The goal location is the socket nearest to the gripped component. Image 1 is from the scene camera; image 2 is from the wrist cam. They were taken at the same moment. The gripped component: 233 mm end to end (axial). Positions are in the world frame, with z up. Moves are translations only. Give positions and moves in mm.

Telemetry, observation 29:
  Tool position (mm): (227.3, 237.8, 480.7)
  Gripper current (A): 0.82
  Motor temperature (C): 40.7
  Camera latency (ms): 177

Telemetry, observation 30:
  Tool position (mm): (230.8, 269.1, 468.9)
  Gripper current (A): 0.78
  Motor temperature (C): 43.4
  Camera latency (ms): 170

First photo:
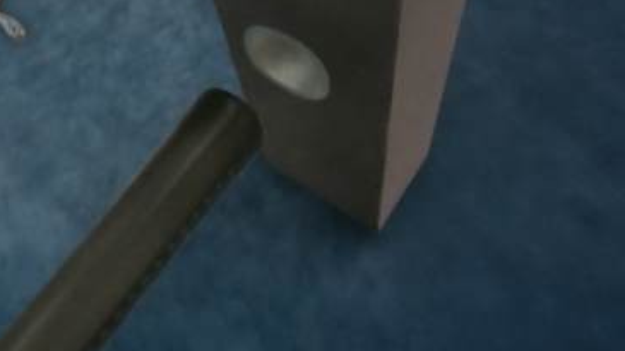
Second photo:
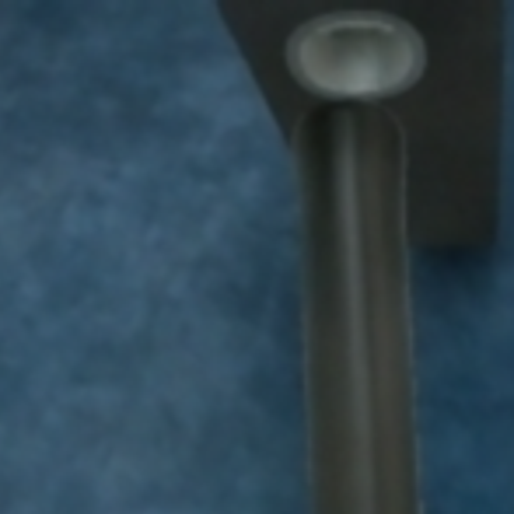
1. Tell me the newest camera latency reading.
170 ms
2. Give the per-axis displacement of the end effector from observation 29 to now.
(3.5, 31.3, -11.8)
